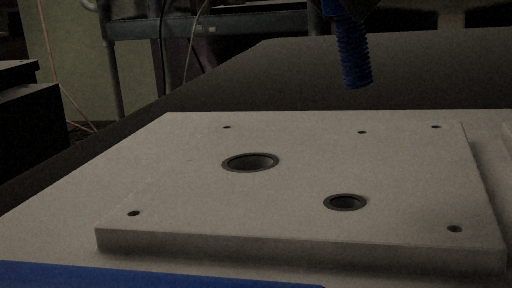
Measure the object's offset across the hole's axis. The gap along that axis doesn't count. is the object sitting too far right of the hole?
yes

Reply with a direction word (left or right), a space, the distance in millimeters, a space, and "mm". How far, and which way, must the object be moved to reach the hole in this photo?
left 5 mm

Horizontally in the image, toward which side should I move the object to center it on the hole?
The left.

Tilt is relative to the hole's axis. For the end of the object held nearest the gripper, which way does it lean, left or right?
left

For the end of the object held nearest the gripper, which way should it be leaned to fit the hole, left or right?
right

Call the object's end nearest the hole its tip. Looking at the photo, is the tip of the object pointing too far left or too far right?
It's pointing too far right.

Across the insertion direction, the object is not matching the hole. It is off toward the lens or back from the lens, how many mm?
Back from the lens, 2 mm.

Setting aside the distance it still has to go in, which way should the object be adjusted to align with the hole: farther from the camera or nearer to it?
Nearer
